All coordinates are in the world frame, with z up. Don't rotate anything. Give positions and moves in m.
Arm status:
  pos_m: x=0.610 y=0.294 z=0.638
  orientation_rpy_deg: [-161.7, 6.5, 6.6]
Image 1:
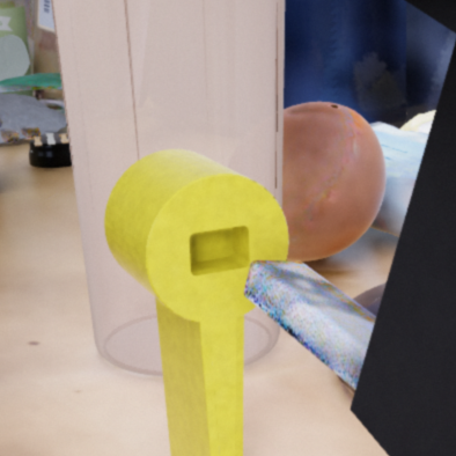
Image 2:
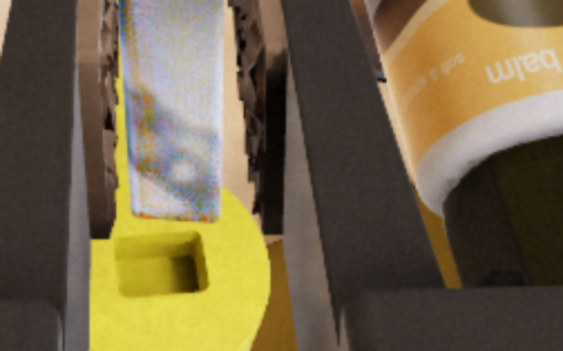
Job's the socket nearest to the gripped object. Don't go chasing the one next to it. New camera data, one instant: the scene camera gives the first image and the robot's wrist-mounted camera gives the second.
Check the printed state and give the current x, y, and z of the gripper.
x=0.610 y=0.294 z=0.638
